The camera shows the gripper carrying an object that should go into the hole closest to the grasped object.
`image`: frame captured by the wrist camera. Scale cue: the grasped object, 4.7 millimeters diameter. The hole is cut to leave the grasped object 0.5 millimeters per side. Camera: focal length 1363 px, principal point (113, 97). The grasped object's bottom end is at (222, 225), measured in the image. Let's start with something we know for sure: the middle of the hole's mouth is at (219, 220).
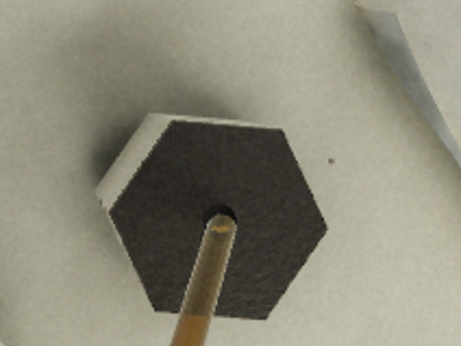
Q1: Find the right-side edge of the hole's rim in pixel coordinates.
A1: (236, 220)

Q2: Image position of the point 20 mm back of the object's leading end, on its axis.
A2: (206, 280)

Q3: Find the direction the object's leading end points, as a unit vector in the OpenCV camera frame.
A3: [0.20, -0.33, 0.92]

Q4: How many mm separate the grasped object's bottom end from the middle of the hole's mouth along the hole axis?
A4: Hard to tell when looking along the axis: about 0 to 8 mm. A side view would settle it.

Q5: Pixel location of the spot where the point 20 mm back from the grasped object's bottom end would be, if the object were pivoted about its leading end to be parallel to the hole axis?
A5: (241, 240)

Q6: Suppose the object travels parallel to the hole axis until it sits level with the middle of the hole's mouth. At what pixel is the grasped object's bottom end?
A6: (219, 223)

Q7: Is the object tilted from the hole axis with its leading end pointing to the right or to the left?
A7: right

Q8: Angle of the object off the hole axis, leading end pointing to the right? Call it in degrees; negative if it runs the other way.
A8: 15

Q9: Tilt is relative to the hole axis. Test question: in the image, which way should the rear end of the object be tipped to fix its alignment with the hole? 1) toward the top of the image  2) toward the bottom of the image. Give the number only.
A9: 1

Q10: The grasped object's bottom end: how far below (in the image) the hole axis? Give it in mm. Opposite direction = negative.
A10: 0.4

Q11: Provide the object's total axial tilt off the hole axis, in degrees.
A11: 24 degrees
